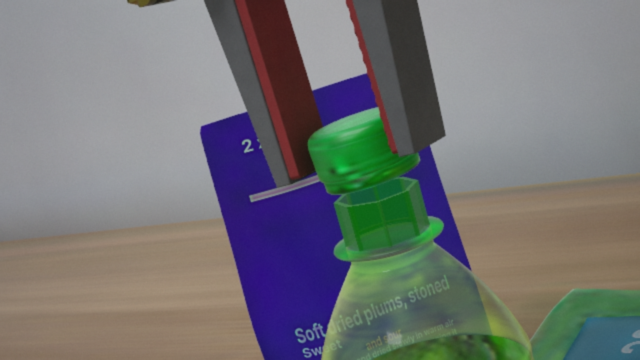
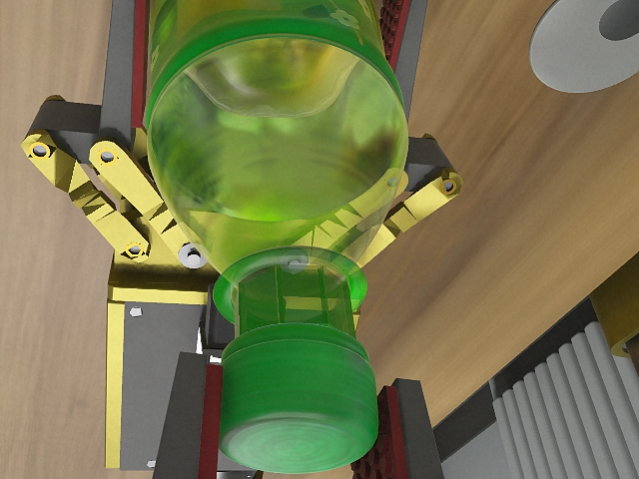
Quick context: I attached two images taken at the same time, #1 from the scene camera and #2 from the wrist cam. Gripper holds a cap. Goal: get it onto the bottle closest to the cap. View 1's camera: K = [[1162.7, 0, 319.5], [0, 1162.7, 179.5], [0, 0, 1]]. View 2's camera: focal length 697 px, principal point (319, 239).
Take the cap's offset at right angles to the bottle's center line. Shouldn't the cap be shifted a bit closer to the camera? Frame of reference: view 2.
No

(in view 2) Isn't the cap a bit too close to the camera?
Yes

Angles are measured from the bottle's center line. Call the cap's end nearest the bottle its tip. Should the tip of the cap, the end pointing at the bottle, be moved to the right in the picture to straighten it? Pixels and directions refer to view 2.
No
